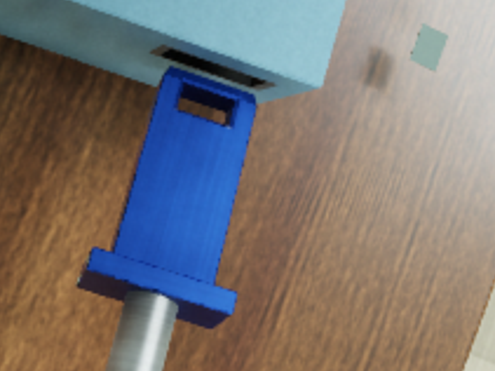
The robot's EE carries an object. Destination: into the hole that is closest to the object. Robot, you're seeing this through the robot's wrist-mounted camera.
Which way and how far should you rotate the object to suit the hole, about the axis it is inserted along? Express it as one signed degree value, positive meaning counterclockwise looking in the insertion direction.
-7°
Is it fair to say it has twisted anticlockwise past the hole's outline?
Yes
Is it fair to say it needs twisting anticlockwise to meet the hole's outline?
No
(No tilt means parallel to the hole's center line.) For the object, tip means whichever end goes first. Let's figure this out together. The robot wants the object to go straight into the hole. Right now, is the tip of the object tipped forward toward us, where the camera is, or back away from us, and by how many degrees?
Back away from us, 18 degrees.
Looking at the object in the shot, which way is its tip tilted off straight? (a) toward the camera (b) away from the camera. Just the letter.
b
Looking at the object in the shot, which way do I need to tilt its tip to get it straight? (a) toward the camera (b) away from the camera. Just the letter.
a
